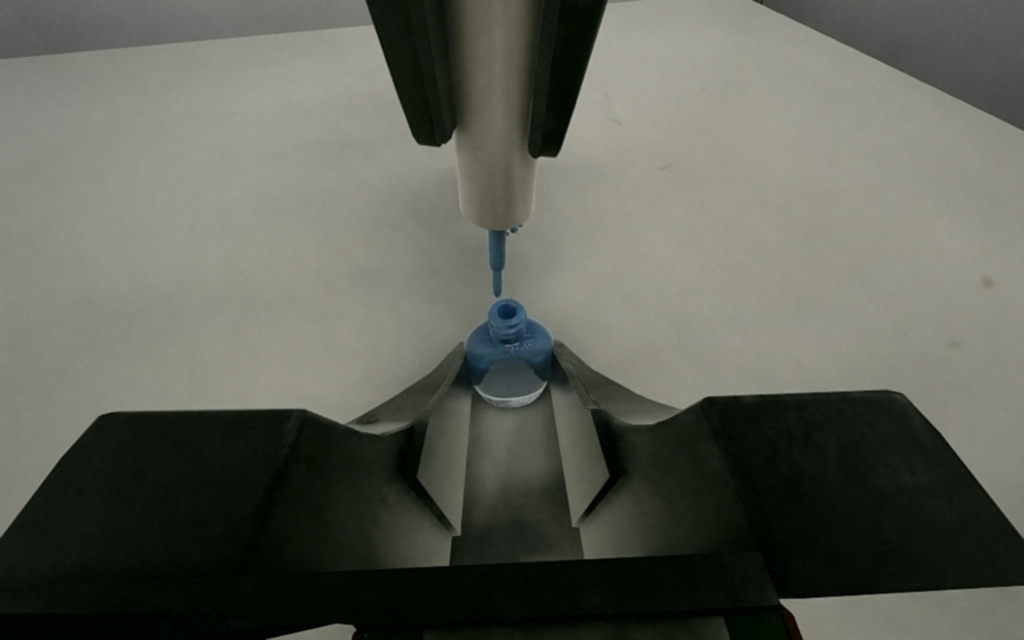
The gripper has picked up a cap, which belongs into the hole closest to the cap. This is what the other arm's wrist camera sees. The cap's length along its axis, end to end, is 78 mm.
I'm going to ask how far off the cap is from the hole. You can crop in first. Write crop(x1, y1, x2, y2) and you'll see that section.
crop(420, 220, 540, 340)
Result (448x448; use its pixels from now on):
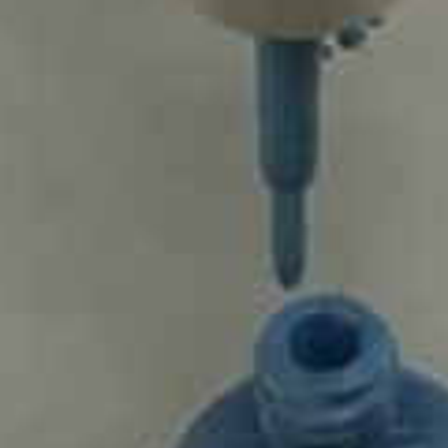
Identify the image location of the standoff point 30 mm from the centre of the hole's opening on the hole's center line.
x=313, y=69
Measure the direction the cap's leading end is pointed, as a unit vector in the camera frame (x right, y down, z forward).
[-0.03, 0.54, 0.84]
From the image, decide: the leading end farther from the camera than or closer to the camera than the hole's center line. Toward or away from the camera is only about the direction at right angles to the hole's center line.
farther
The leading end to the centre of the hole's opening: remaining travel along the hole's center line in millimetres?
5.9 mm
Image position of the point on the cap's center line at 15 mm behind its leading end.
x=288, y=159
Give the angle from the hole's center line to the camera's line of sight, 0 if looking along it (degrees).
37
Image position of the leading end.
x=288, y=283
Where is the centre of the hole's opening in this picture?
x=324, y=340
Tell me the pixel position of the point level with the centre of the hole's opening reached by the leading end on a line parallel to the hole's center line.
x=291, y=327
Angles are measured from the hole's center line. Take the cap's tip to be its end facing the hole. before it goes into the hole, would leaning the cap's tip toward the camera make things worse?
no
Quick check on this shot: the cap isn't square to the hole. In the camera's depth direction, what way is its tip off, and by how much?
Away from the camera, 3°
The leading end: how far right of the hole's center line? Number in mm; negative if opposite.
-2.7
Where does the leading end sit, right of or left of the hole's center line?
left
